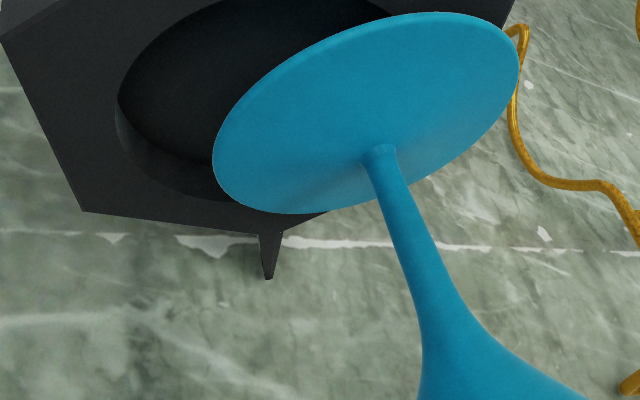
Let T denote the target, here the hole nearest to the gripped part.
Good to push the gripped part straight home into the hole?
Not yet. Swing the gripped part's rear end 3° left and 7° closer to the camera, pivoting on its leading end. Move the gripped part 21 mm left. Then guide it straight in.
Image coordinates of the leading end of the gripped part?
[366, 128]
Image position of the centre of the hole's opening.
[276, 117]
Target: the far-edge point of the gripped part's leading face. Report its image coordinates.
[375, 191]
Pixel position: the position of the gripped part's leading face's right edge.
[514, 76]
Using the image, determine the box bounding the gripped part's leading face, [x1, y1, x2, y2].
[212, 8, 515, 207]
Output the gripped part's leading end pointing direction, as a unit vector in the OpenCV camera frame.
[-0.30, -0.86, 0.41]
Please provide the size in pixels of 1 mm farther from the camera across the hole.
2.6
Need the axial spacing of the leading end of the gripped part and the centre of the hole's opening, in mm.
11
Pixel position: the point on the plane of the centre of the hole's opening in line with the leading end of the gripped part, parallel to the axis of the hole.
[354, 95]
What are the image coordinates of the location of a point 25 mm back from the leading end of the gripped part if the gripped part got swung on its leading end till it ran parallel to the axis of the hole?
[396, 215]
